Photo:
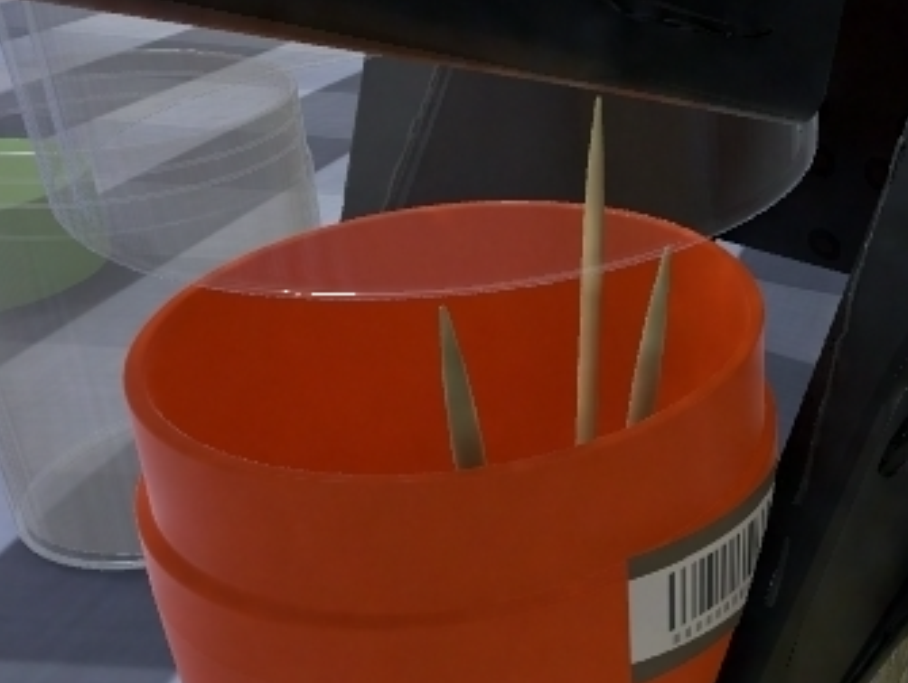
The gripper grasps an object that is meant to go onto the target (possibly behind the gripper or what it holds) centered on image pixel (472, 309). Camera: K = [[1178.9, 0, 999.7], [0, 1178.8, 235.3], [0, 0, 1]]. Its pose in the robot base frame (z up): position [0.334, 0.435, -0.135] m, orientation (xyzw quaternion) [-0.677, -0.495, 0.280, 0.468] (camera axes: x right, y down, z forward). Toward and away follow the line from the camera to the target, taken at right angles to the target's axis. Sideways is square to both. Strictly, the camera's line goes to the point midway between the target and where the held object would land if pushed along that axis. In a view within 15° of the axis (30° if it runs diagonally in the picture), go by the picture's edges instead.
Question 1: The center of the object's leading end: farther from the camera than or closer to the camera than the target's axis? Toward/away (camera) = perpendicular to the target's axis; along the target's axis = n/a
Closer
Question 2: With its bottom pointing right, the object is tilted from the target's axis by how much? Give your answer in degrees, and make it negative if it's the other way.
+1.1
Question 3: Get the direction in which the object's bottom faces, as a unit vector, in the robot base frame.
[-0.01, 0.02, -1.00]
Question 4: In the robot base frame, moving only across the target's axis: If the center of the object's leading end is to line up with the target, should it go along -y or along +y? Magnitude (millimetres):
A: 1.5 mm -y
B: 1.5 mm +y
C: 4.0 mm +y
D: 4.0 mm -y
A
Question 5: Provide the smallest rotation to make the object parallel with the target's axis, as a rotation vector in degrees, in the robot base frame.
[-1, -1, 0]
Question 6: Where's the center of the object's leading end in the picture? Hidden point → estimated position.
(475, 142)
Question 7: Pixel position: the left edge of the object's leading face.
(60, 174)
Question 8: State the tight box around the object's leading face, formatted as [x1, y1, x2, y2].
[51, 47, 817, 304]
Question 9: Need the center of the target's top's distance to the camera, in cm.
10.0 cm
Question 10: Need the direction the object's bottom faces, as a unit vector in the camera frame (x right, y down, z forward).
[-0.07, 0.90, 0.42]
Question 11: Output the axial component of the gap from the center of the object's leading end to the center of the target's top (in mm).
14.7 mm
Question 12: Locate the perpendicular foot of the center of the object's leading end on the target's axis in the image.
(452, 131)
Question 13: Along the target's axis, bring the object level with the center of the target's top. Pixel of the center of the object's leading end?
(493, 324)
